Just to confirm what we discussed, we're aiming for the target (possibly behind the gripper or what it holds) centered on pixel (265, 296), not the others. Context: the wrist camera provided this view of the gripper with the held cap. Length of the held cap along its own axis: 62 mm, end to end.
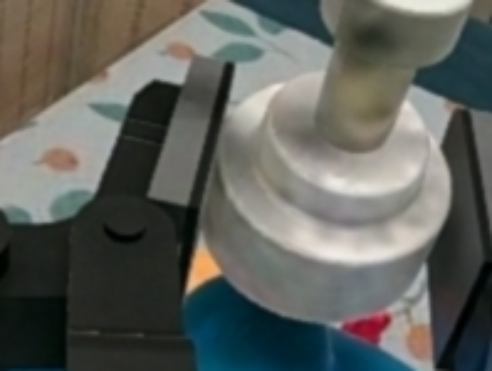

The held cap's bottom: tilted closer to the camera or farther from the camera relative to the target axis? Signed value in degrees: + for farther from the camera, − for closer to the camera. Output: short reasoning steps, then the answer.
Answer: If it were straight, the held cap would be seen about 51° from end-on
It's seen about 40° from end-on
Its tail end leans 51 - 40 = 11° closer to the camera, so its bottom points farther from the camera
=> 11
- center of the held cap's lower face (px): (312, 229)
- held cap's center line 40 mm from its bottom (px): (381, 43)
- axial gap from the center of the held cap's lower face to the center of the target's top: 17.0 mm
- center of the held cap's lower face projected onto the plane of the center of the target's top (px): (286, 302)
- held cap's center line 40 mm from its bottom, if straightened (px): (387, 11)
